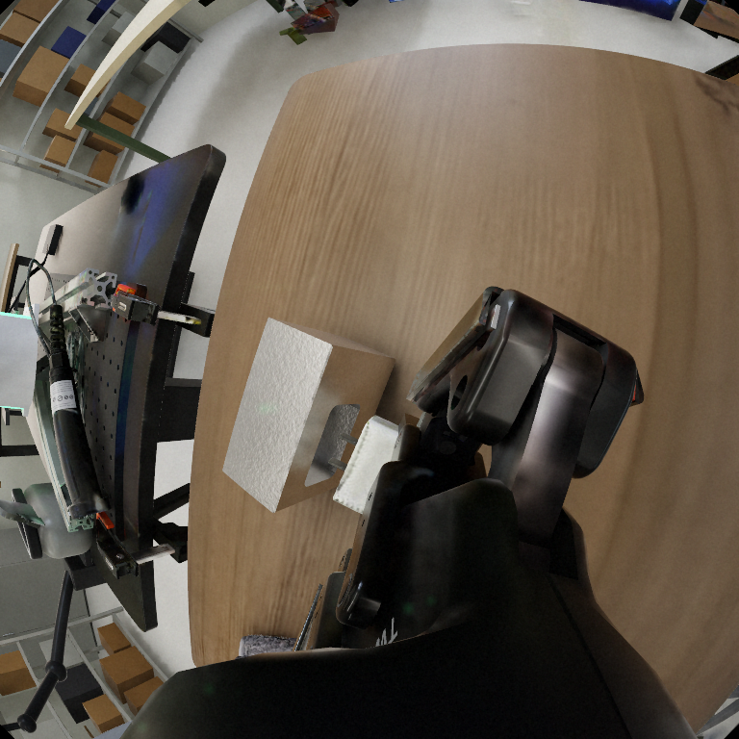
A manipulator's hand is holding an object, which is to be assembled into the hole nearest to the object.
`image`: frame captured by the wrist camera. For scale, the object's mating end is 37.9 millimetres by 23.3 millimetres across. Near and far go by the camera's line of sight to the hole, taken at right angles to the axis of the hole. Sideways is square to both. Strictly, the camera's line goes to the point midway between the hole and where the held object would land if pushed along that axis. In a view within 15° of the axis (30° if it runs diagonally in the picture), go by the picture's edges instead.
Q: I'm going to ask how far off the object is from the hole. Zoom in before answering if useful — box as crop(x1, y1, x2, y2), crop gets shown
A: crop(230, 330, 420, 520)
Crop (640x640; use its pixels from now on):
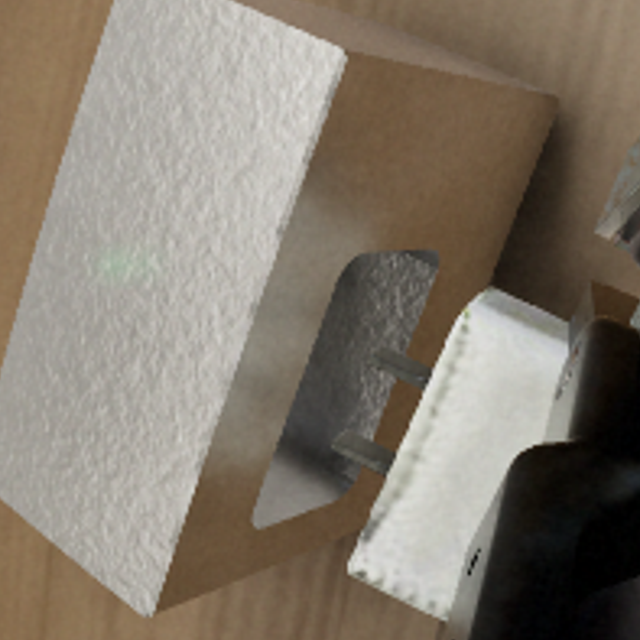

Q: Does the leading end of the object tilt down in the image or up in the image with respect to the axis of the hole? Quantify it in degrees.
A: 4° down

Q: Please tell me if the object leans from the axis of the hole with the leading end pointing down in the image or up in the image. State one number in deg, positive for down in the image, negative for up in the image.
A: 4

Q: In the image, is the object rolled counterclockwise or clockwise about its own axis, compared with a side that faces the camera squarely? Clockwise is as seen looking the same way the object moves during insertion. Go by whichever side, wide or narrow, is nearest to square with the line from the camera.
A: Counterclockwise

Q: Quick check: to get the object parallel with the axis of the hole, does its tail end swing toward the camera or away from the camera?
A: Toward

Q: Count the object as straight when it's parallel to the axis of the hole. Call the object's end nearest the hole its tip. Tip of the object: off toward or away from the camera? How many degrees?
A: Toward, 16°

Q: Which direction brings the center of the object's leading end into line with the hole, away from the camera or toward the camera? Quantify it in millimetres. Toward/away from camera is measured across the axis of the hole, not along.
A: 10 mm away

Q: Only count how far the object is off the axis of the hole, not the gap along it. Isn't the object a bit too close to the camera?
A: Yes

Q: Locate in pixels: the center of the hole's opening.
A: [348, 387]

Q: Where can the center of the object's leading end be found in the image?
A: [355, 396]

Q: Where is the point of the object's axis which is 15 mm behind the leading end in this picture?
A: [461, 447]

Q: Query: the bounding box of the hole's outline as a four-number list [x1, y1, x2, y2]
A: [244, 247, 447, 534]

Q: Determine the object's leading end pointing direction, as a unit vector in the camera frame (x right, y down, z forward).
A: [-0.90, -0.40, 0.16]

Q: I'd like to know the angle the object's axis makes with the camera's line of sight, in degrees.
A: 81

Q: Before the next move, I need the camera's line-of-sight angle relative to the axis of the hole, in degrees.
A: 65

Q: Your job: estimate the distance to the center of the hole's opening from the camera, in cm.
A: 16.5 cm

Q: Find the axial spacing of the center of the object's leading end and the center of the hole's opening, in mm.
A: 6

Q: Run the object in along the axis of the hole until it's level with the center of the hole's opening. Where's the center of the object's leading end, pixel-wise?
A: [319, 374]

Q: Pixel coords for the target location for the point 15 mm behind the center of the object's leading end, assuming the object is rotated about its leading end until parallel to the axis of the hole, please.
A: [451, 452]
